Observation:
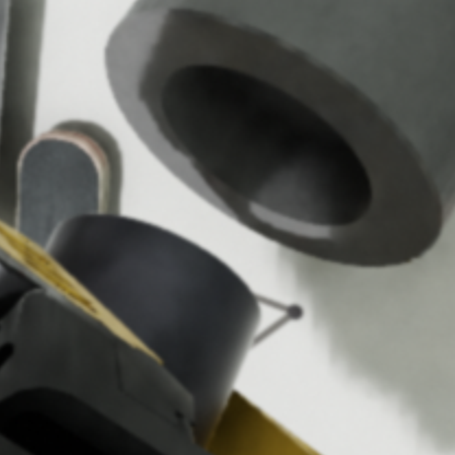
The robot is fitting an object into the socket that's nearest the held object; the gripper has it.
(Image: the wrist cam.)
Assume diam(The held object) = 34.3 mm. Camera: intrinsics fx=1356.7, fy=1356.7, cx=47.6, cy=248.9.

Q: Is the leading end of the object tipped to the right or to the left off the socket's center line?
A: left

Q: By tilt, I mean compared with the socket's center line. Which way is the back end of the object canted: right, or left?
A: It's canted right.

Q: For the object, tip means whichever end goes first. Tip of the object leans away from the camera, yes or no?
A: Yes

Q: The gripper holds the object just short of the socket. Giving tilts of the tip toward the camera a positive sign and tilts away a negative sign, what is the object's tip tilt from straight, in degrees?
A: -4.8°

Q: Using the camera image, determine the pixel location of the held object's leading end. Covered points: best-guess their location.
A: (156, 278)

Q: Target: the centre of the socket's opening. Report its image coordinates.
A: (263, 148)

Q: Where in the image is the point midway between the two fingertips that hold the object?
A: (92, 345)

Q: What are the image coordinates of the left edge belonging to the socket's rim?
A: (163, 82)

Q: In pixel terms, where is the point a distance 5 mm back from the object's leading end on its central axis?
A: (143, 305)

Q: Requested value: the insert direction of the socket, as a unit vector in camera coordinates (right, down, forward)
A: [0.56, -0.77, 0.31]

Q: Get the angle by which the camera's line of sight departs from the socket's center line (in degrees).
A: 63.1

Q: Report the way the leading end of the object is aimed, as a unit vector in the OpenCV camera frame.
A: [0.42, -0.81, 0.40]

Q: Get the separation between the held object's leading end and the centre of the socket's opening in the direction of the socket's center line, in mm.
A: 28.4

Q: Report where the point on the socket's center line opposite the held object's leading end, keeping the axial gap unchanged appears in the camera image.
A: (169, 287)

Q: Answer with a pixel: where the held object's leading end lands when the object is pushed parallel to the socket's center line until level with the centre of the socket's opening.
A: (250, 140)
